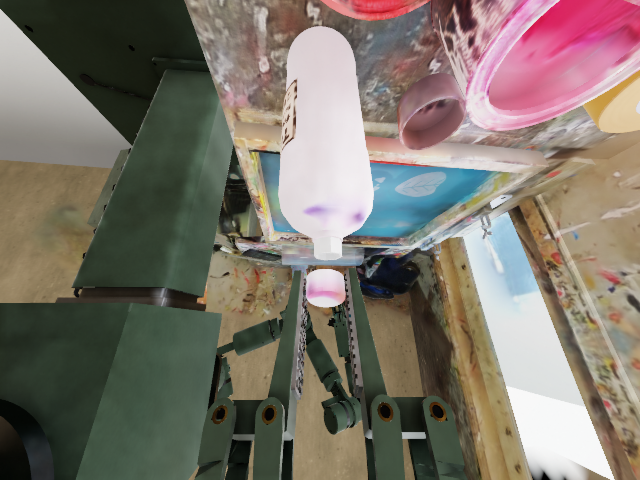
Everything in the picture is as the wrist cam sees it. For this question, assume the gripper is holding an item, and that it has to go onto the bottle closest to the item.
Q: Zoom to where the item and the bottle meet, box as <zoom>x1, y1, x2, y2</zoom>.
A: <zoom>280, 230, 380, 330</zoom>
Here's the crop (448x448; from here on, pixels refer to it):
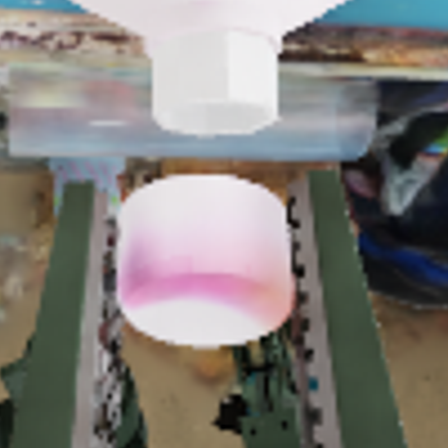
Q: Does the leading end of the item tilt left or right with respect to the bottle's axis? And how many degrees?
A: 1° left
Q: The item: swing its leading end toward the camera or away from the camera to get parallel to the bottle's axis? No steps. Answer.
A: toward
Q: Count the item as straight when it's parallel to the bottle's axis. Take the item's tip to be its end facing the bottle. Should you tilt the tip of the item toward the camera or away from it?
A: toward
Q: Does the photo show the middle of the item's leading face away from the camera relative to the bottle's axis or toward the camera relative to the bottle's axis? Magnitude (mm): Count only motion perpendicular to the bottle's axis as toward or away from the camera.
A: Hard to tell from this view: probably between 9.0 mm toward and 3.0 mm away. A closer look or another angle would help.
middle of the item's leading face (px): [203, 221]
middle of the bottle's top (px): [215, 117]
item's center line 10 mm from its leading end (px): [204, 276]
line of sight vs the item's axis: 58°
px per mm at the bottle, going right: 5.7
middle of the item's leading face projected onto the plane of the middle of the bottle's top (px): [201, 108]
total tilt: 21°
